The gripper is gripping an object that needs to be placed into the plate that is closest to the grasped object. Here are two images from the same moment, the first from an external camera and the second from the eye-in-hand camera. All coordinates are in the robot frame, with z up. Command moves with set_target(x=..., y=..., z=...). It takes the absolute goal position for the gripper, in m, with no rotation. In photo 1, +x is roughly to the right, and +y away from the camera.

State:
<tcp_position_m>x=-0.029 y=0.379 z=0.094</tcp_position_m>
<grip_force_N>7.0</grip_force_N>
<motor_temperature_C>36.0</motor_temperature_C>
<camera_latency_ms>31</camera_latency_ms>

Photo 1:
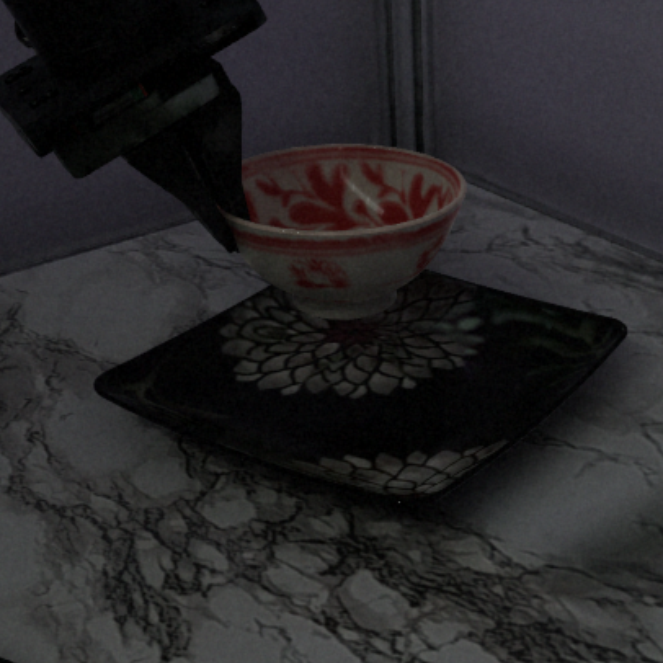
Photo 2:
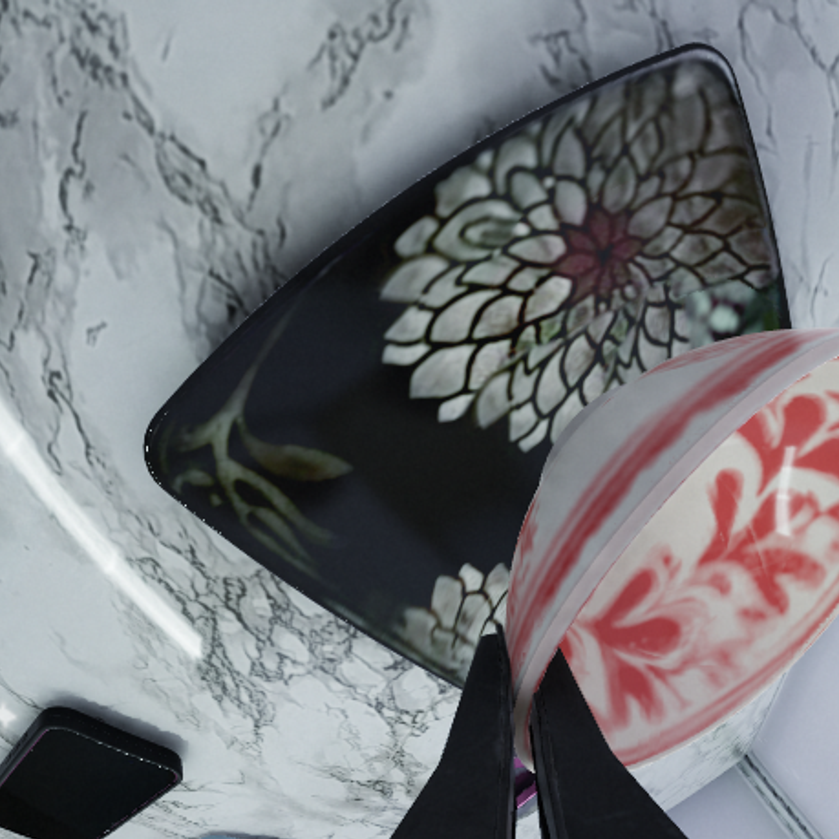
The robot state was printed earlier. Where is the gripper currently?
x=-0.029 y=0.379 z=0.094
